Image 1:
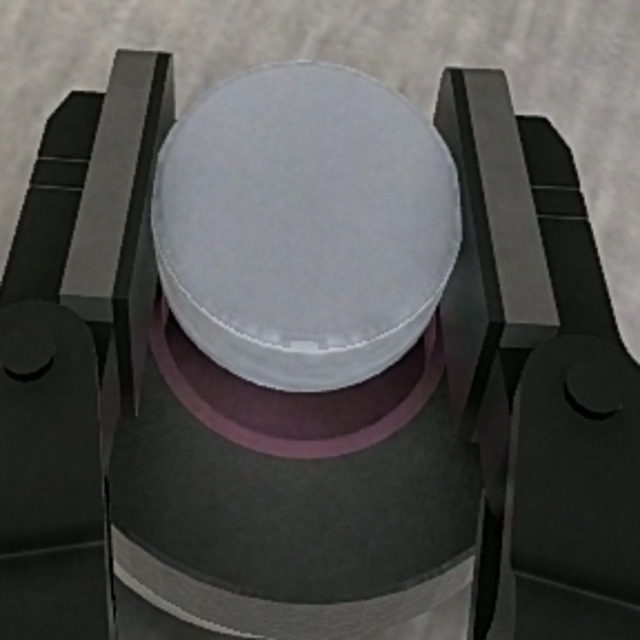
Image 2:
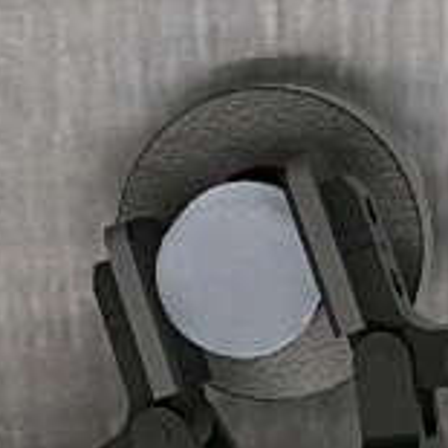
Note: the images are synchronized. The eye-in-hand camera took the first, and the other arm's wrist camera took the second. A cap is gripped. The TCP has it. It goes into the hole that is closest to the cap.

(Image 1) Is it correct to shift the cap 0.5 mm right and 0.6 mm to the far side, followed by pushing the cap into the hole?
No. Tilt the cap's back end 10 degrees to the far side, pivoting on its leading end. Then make that move, and push it straight in.
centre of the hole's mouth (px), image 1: (298, 303)
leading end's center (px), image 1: (299, 247)
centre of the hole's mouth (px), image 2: (266, 246)
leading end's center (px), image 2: (250, 257)
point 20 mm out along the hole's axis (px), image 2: (245, 257)
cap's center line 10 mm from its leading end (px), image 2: (242, 271)
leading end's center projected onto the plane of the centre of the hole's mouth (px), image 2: (265, 249)
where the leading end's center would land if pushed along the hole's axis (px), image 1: (293, 307)
